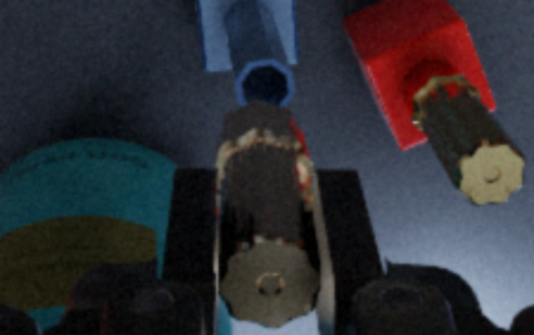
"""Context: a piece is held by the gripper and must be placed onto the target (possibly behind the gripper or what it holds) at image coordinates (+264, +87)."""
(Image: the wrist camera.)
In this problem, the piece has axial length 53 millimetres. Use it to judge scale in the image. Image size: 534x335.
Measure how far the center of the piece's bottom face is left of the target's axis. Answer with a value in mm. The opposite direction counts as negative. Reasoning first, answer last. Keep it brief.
Leading end at [259, 140], target at [264, 87]
Gap along the axis ≈ 28.9 mm
Pushed straight on, it lands at [248, 89]
Its miss has a component of 16.2 px left
Scale that way ≈ 4.64 px/mm
Offset = 16.2 / 4.64 = 3.5 mm
So: +3.5
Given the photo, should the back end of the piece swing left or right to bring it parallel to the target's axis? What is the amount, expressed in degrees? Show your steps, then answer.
Leading end at [259, 140]
50 mm back along its center line: [269, 273]
If it were straight, that would be at [287, 268]
The difference has a component of 18.8 px left
At about 6.73 px/mm, that's 18.8 / 6.73 = 2.8 mm
Its back end leans asin(2.8 / 50) = 3° that way, so its leading end points right
So: right, 3 deg
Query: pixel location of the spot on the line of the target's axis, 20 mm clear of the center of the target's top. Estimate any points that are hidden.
[273, 121]
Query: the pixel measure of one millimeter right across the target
4.6
